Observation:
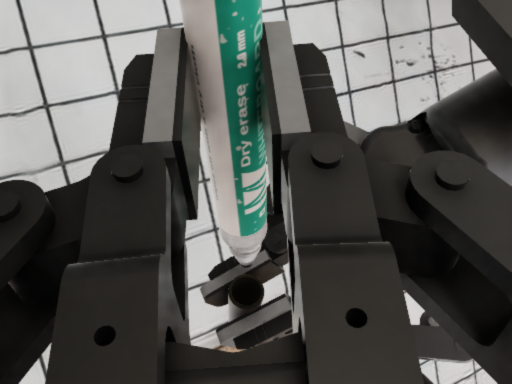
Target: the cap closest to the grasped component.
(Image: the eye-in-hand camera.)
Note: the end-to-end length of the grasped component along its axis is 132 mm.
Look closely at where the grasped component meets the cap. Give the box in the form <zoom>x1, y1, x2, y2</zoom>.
<zoom>170, 200, 300, 330</zoom>
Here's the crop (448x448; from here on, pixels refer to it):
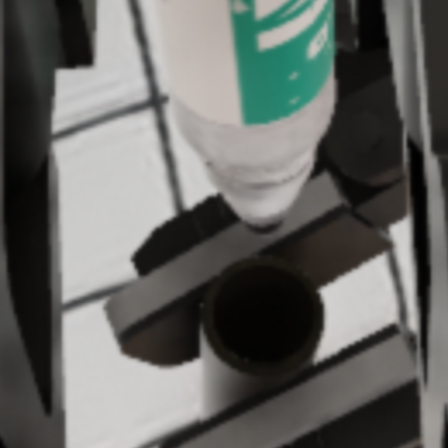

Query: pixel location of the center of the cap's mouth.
[263, 313]

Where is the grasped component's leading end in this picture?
[265, 231]

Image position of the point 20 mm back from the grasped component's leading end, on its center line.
[256, 141]

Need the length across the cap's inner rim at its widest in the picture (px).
102

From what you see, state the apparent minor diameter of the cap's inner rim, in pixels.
96

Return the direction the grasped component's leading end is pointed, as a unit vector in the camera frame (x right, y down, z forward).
[0.03, 0.56, 0.83]

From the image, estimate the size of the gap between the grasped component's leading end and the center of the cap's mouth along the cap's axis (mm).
37.9

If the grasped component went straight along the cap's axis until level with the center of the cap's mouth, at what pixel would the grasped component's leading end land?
[249, 347]

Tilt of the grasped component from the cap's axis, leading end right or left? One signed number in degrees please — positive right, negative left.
6

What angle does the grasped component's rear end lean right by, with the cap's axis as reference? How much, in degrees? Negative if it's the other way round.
-6

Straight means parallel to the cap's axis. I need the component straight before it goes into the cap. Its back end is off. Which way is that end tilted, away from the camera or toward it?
Away from the camera.

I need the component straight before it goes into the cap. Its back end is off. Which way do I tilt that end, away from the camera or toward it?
Toward the camera.

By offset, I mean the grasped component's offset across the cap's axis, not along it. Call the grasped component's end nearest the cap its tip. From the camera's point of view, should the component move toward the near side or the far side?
Toward the far side.

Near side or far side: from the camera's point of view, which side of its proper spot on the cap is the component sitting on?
Near side
